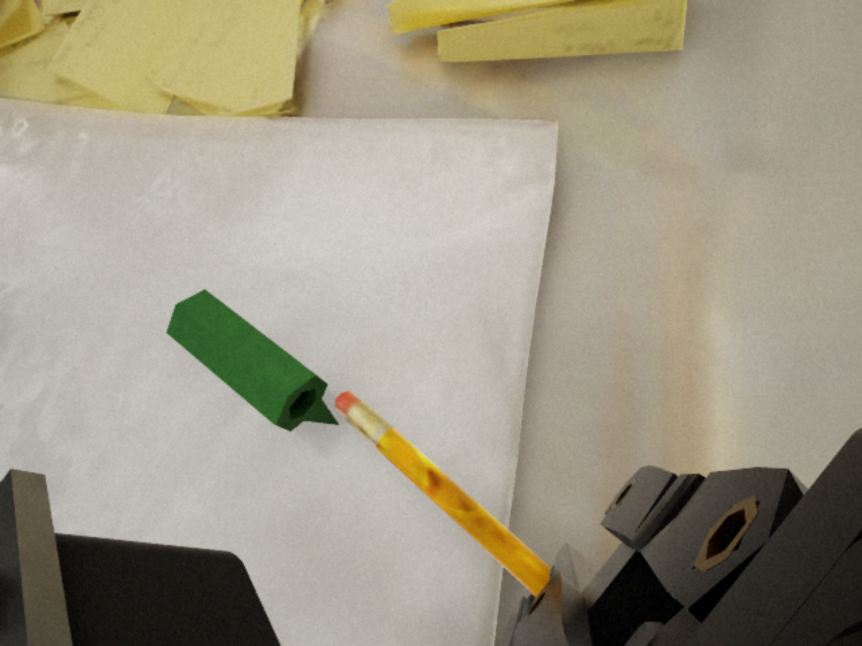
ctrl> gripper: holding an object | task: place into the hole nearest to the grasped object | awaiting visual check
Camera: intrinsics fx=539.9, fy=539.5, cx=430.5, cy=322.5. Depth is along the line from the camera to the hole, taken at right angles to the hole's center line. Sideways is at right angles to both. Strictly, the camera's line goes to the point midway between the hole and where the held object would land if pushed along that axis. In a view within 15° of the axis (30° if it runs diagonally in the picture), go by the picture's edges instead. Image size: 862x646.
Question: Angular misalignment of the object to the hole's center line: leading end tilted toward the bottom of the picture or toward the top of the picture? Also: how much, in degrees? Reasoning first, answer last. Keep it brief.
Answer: Leading end at (340, 397)
50 mm back along its center line: (465, 511)
If it were straight, that would be at (473, 500)
The difference has a component of 13.4 px toward the bottom of the picture
At about 3.76 px/mm, that's 13.4 / 3.76 = 3.6 mm
Its rear end leans asin(3.6 / 50) = 4° that way, so its leading end points toward the top of the picture
Answer: Up, 4°
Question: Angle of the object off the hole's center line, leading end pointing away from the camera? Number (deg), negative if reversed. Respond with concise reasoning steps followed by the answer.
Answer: If it were straight, the object would be seen about 66° from end-on
It's seen about 69° from end-on
Its rear end leans 69 - 66 = 3° further from the camera, so its leading end points nearer to the camera
Answer: -3
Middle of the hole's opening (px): (302, 404)
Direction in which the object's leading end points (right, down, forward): [-0.74, -0.59, 0.32]
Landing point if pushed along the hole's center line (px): (320, 382)
